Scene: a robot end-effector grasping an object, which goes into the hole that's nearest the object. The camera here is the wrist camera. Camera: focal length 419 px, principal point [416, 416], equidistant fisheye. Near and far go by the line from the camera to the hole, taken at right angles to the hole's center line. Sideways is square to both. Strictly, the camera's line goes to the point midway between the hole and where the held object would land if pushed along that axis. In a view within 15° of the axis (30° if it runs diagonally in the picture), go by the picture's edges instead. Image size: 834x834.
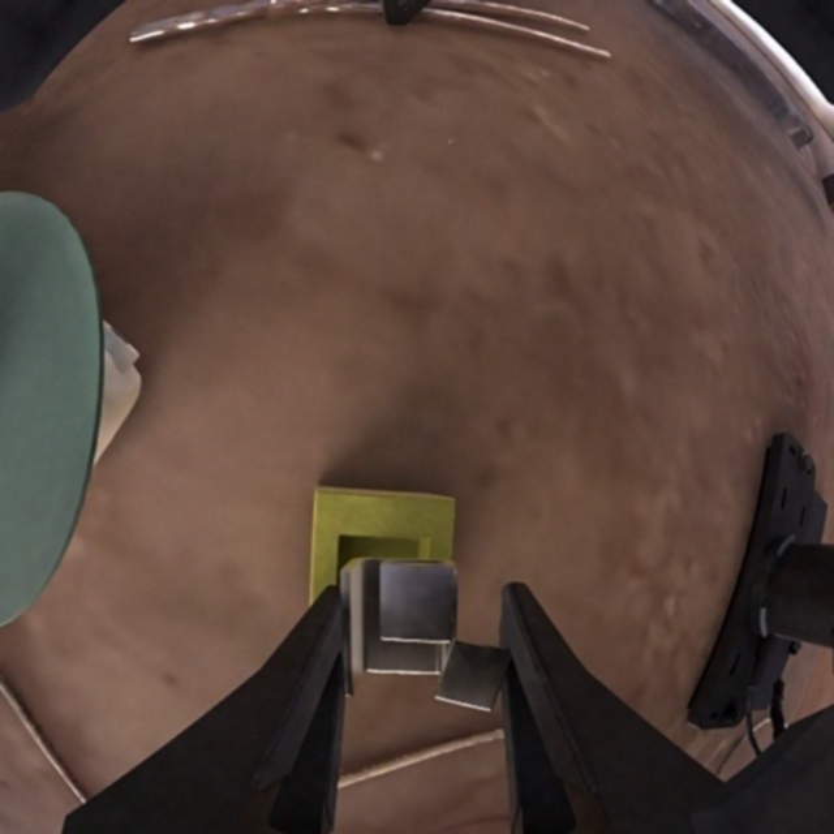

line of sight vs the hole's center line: 19°
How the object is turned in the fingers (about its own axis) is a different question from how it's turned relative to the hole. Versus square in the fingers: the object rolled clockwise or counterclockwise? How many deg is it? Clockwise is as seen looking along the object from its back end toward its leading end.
0°
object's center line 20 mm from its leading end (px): [397, 642]
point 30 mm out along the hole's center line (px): [405, 627]
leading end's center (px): [402, 616]
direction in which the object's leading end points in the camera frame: [0.02, 0.17, 0.98]
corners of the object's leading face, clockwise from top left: [357, 556], [449, 558], [447, 670], [358, 667]
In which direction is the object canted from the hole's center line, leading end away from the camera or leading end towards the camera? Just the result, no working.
away
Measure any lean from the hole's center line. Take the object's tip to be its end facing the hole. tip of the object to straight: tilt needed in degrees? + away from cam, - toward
-10°
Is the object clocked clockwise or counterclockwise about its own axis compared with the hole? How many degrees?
counterclockwise, 3°
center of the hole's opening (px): [382, 591]
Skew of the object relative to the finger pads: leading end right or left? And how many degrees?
0°
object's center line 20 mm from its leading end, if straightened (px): [422, 645]
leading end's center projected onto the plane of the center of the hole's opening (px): [392, 601]
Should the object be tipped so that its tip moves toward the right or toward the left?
Its tip should move toward the left.
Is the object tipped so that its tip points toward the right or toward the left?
Its tip points toward the right.
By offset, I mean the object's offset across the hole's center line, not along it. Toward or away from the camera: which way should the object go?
Toward the camera
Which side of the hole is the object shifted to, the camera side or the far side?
The far side, 4.4 mm.
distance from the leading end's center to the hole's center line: 4.5 mm
